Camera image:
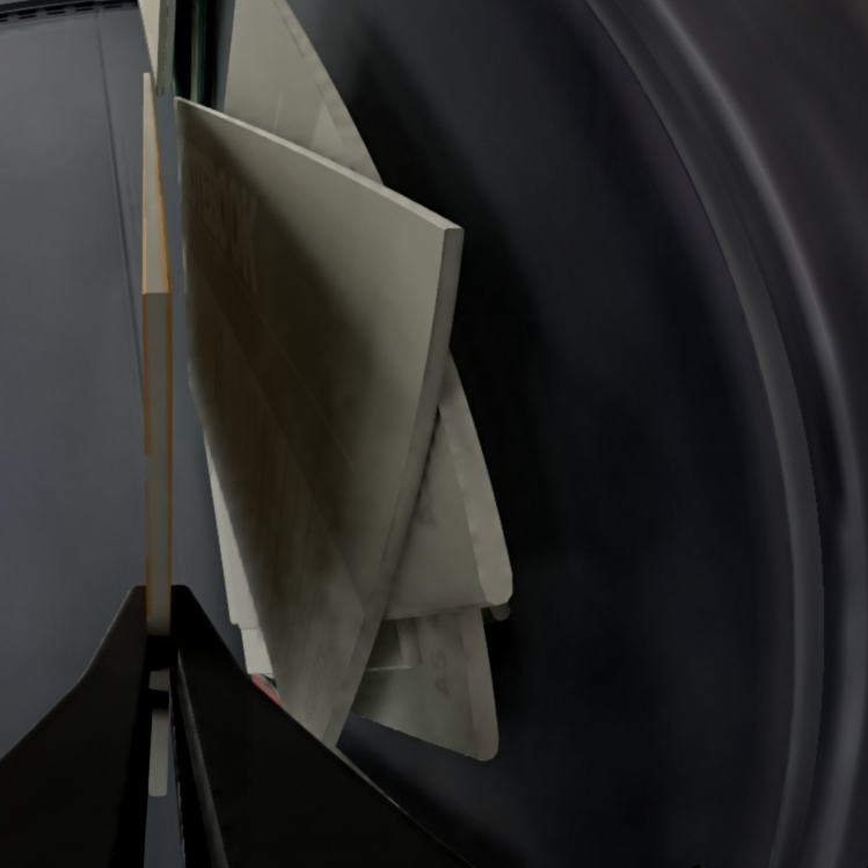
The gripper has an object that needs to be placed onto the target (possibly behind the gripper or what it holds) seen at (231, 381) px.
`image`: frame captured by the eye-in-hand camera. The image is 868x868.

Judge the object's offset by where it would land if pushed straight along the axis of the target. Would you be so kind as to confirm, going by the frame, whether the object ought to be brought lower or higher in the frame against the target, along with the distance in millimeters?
Lower, 9.8 mm

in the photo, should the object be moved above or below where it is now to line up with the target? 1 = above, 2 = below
2

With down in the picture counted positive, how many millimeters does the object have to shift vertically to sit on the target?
9.8 mm

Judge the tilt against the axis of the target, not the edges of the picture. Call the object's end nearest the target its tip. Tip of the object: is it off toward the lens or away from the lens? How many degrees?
Toward the lens, 3.2°

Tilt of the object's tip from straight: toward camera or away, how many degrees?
Toward, 3.2°

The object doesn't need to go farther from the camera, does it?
Yes, it does.

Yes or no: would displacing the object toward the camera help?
No

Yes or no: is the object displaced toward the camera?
Yes

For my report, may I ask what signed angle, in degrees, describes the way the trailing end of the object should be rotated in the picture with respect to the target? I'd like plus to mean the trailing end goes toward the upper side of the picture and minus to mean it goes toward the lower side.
-5.4°
